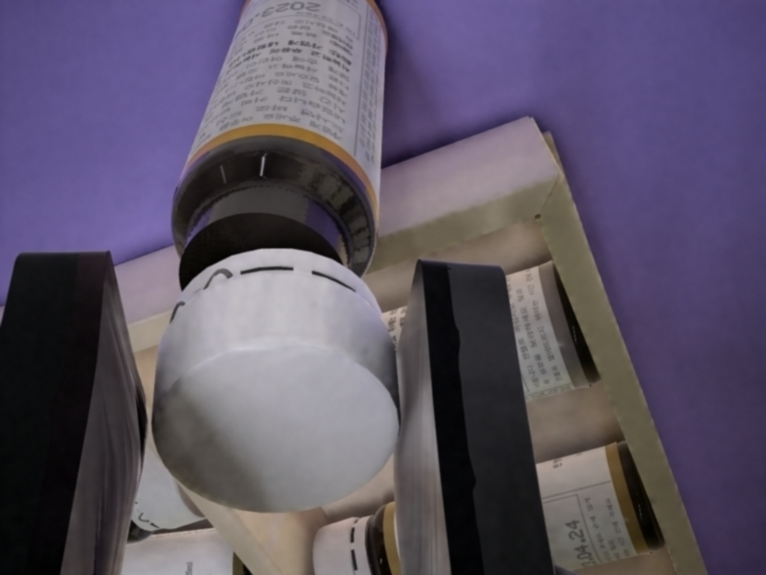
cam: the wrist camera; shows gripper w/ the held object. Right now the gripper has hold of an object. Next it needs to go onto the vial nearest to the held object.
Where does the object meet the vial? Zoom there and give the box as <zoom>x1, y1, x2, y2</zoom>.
<zoom>60, 50, 520, 510</zoom>
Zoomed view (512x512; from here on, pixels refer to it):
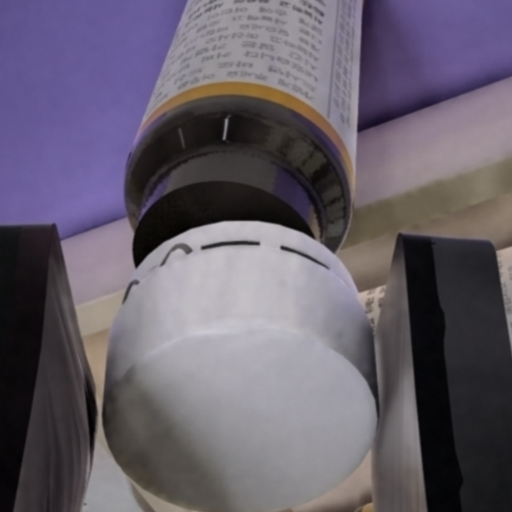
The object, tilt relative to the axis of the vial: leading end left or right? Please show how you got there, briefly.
Leading end at (242, 316)
10 mm back along its center line: (242, 398)
If it were straight, that would be at (228, 396)
The difference has a component of 14.1 px right
At about 12.63 px/mm, that's 14.1 / 12.63 = 1.1 mm
Its rear end leans asin(1.1 / 10) = 6° that way, so its leading end points left
Answer: left
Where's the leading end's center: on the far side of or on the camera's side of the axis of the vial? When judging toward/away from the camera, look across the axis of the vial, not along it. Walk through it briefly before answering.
Leading end at (242, 316), vial at (226, 260)
Gap along the axis ≈ 10.8 mm
Pushed straight on, it lands at (255, 243)
Its miss has a component of 21.9 px towards the camera
Scale that way ≈ 8.31 px/mm
Offset = 21.9 / 8.31 = 2.6 mm
Answer: camera's side
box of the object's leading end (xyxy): [122, 219, 360, 400]
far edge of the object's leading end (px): (225, 400)
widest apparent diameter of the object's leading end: 239 px
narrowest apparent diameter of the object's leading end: 181 px
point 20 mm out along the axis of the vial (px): (196, 407)
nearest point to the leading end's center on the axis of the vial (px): (211, 333)
